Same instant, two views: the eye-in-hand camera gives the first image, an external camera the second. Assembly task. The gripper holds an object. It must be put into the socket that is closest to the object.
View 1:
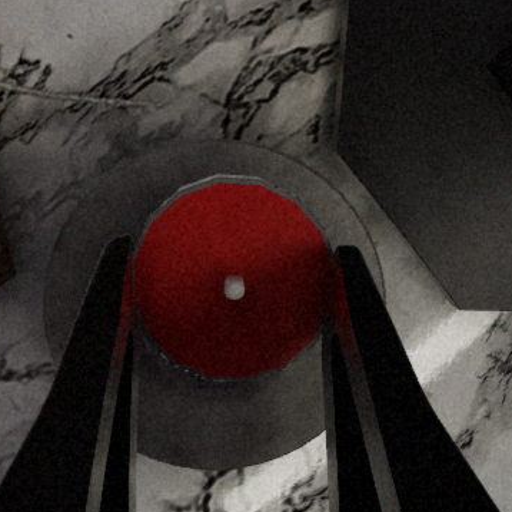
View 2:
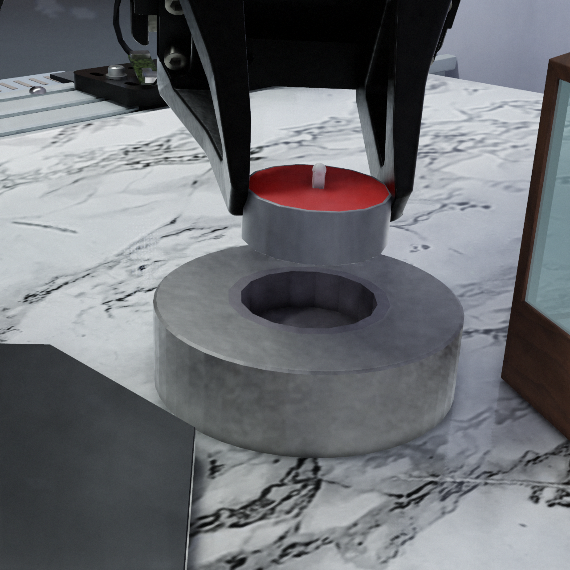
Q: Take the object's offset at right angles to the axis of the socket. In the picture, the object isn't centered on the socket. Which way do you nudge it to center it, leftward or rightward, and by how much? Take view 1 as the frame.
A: Leftward, 2.9 mm
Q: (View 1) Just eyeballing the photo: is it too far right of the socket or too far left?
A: It's too far right.
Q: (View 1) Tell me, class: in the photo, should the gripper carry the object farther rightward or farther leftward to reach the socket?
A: It should carry it farther leftward.
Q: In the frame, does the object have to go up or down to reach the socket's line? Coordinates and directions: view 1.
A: It has to go down in the frame.
